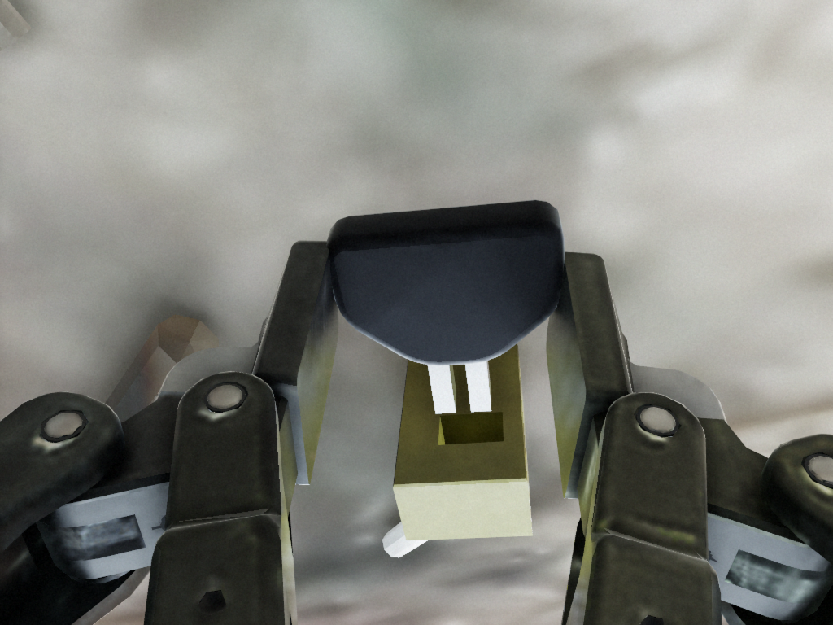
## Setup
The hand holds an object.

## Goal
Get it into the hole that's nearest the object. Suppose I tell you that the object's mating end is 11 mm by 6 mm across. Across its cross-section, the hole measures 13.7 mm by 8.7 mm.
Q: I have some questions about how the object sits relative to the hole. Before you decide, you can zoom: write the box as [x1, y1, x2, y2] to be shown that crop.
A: [270, 220, 560, 510]
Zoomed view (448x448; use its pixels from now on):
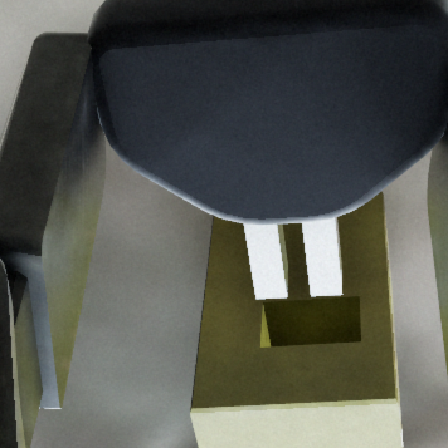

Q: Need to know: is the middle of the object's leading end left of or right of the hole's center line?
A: Left

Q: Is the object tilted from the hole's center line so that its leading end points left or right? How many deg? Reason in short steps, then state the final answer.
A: Leading end at (299, 280)
30 mm back along its center line: (274, 88)
If it were straight, that would be at (269, 88)
The difference has a component of 5.0 px right
At about 8.82 px/mm, that's 5.0 / 8.82 = 0.6 mm
Its back end leans asin(0.6 / 30) = 1° that way, so its leading end points left
Final answer: 1 degree left

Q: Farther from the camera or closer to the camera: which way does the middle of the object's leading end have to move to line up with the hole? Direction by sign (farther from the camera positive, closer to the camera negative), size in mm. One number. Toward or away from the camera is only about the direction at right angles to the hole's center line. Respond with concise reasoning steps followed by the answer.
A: Leading end at (299, 280), hole at (310, 321)
Gap along the axis ≈ 12.3 mm
Pushed straight in, it lands at (309, 347)
Its miss has a component of 25.2 px closer to the camera
Scale that way ≈ 5.29 px/mm
Offset = 25.2 / 5.29 = 4.8 mm
Final answer: +4.8

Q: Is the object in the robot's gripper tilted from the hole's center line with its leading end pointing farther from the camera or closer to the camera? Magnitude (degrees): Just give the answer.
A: 0 degrees

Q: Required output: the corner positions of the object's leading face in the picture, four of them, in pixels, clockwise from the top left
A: (257, 267), (341, 262), (342, 294), (255, 299)

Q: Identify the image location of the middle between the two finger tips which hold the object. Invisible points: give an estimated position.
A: (268, 102)

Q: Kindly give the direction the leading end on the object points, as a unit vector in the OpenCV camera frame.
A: [0.13, 0.80, 0.59]

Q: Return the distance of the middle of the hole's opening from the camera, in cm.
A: 16.1 cm
